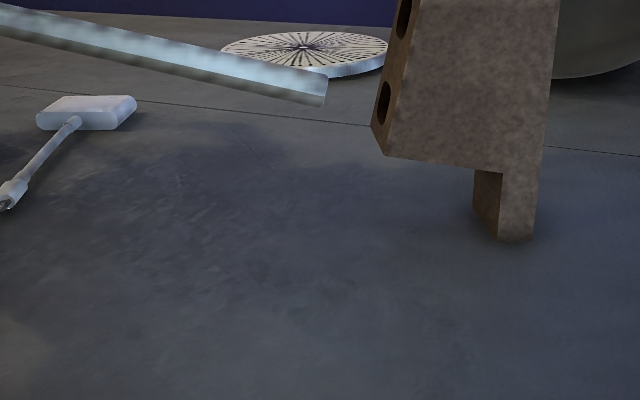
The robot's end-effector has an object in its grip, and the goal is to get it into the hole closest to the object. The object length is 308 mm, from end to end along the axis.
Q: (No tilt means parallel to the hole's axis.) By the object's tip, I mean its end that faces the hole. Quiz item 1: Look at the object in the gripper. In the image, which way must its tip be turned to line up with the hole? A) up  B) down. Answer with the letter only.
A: A
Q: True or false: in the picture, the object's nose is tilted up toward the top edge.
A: False
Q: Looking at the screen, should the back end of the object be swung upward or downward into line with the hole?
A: downward
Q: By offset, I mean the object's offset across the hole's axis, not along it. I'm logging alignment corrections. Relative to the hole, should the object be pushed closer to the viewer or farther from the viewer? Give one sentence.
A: It should be pushed closer to the viewer.
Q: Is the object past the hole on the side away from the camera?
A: Yes
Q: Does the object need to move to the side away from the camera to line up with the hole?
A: No
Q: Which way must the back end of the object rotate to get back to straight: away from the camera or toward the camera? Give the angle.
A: Toward the camera, 7.5°
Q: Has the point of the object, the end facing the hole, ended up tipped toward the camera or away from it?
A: Toward the camera
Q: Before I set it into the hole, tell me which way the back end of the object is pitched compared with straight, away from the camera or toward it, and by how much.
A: Away from the camera by 7.5°
